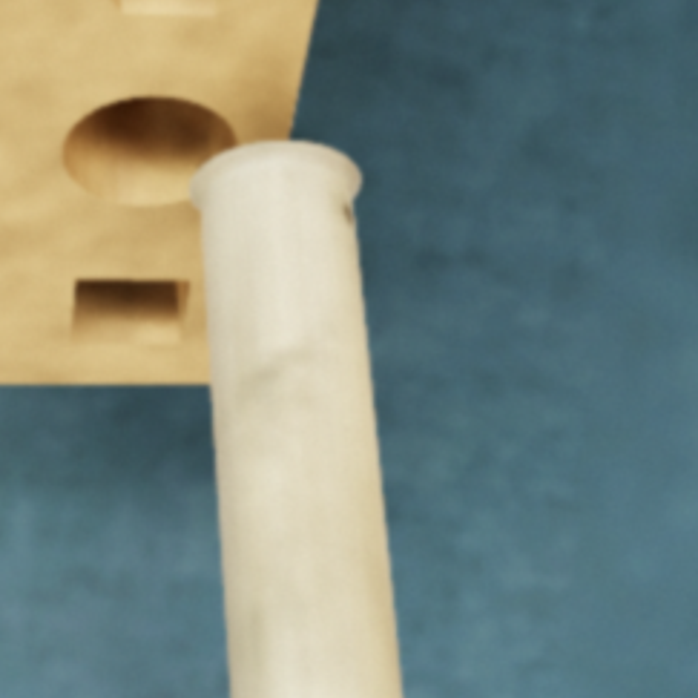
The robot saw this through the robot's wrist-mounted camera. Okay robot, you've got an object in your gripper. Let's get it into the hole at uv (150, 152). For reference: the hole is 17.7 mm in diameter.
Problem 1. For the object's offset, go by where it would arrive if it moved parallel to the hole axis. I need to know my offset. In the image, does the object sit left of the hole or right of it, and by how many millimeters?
Right of it, 12.2 mm
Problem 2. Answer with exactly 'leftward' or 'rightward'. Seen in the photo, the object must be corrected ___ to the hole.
leftward
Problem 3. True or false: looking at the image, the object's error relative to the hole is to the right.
True
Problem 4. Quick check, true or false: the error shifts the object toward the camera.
True
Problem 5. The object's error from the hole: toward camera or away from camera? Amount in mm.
Toward camera, 2.1 mm.
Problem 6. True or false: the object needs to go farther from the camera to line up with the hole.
True
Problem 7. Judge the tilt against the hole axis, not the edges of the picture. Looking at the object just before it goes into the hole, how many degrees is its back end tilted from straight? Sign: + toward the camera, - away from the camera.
-7°
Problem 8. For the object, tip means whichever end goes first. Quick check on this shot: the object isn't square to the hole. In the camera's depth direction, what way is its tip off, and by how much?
Toward the camera, 7°
